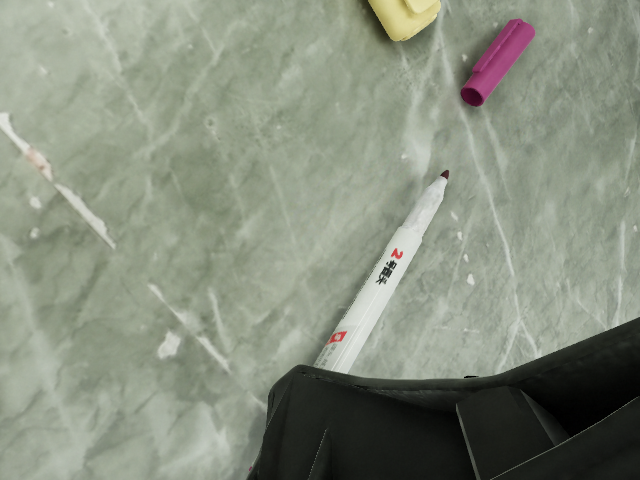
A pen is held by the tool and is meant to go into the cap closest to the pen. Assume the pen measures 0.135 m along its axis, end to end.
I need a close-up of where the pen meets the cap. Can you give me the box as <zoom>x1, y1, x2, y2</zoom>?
<zoom>360, 60, 560, 260</zoom>
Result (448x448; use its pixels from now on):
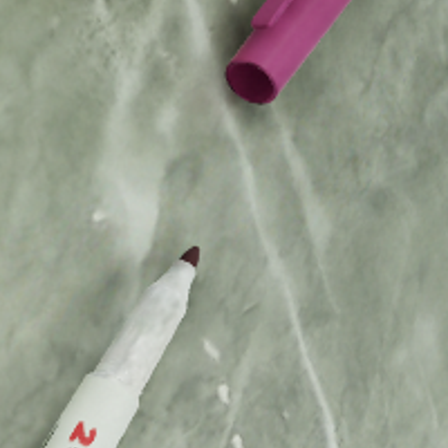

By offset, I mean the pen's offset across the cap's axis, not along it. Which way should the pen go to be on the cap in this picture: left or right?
left

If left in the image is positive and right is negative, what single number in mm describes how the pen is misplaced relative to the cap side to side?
-10 mm

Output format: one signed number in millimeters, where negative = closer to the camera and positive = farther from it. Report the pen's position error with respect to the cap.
1

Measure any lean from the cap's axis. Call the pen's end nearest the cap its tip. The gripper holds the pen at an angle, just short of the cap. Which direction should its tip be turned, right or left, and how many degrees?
Right, 4.2 degrees

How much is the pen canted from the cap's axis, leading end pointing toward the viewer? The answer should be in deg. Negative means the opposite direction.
-12.8

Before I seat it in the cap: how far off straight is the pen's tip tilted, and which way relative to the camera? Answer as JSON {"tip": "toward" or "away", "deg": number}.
{"tip": "away", "deg": 12.8}
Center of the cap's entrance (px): [250, 82]
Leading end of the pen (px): [197, 247]
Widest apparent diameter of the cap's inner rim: 50 px
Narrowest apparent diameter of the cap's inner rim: 32 px
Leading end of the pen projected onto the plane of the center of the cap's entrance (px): [293, 116]
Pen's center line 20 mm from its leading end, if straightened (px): [134, 331]
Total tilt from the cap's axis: 13.4°
